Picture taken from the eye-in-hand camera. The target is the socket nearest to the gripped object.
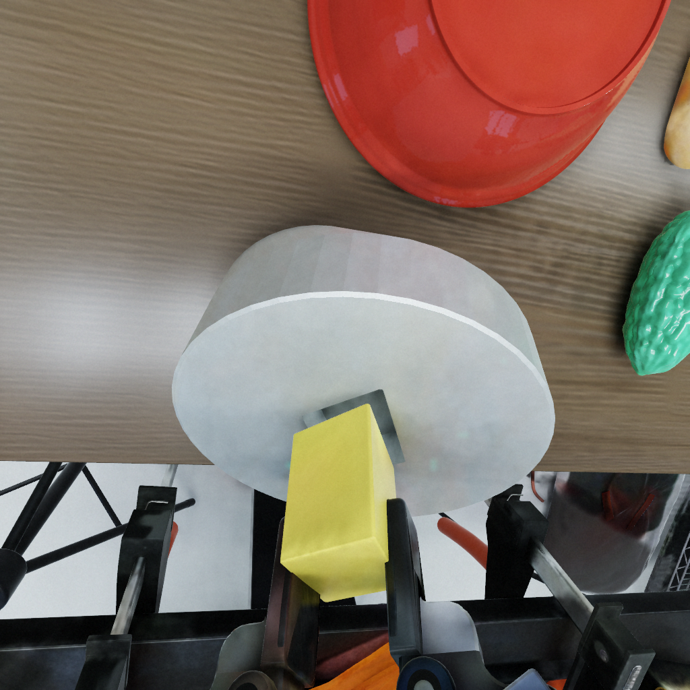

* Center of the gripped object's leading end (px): (346, 451)
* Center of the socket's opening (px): (355, 439)
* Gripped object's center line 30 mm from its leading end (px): (346, 545)
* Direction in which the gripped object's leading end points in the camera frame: [-0.01, -0.71, 0.71]
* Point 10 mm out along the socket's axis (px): (352, 466)
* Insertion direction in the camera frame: [0.10, -0.70, 0.71]
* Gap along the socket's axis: 4.6 mm
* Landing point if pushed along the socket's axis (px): (347, 439)

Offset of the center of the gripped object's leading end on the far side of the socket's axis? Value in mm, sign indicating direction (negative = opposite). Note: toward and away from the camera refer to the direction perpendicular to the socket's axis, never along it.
0.4

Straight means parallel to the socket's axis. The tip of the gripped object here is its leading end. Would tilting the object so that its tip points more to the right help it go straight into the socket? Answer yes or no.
yes
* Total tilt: 6°
